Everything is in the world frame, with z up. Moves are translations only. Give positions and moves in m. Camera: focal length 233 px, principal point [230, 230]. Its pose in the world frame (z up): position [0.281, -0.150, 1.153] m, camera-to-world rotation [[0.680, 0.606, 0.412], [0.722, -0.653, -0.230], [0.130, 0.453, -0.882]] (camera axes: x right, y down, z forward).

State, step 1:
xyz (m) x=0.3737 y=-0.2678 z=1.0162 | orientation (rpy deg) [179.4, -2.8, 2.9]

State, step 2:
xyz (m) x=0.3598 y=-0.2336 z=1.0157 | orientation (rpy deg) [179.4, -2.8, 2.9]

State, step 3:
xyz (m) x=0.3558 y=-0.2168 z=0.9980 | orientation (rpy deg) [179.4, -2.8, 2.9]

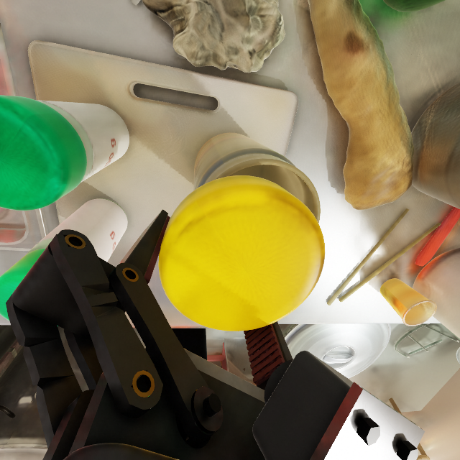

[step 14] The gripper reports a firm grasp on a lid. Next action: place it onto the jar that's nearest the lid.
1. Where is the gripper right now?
x=0.3558 y=-0.2168 z=0.9980

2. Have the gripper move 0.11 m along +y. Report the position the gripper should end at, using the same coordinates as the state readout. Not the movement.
x=0.3558 y=-0.1068 z=0.9980

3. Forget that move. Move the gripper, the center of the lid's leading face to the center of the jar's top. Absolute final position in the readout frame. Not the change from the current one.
x=0.3615 y=-0.1980 z=0.9839
